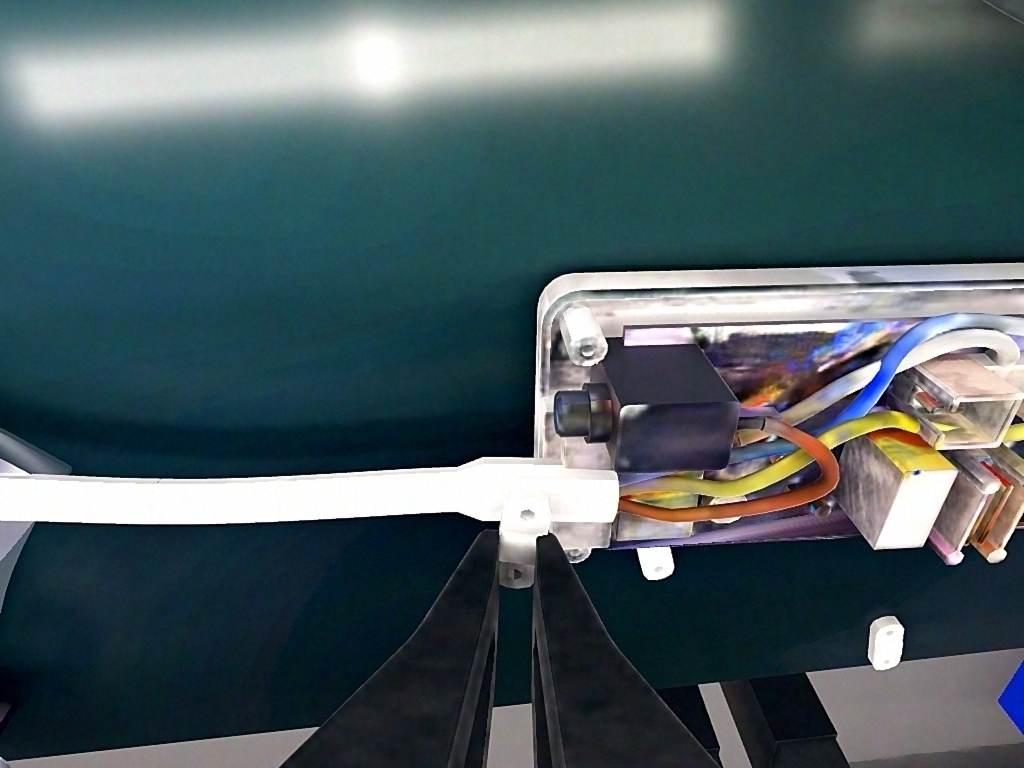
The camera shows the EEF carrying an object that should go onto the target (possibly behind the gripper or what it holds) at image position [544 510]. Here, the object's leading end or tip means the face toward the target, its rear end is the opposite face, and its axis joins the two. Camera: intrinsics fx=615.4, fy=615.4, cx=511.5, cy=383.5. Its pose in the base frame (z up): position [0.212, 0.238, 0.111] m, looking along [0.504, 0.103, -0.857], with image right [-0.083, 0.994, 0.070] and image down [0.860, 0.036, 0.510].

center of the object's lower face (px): (521, 532)
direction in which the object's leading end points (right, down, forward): [0.04, -0.52, 0.85]
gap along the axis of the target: 7.2 mm
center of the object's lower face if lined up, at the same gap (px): (549, 539)
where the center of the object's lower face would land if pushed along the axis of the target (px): (518, 504)

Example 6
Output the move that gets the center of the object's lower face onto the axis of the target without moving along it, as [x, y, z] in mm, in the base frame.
[1.5, 5.0, 0.0]

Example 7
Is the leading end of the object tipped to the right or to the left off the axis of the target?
right

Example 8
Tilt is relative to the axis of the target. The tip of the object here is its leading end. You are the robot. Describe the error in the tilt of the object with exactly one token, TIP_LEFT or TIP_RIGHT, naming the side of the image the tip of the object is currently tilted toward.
TIP_RIGHT

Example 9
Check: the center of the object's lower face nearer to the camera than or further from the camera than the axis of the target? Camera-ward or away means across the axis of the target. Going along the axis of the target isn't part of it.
nearer

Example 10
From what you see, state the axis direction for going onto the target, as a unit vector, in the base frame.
[0.00, 0.00, -1.00]

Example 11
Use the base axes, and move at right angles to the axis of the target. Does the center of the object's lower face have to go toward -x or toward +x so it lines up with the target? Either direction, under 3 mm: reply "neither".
neither
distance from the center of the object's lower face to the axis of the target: 5.2 mm
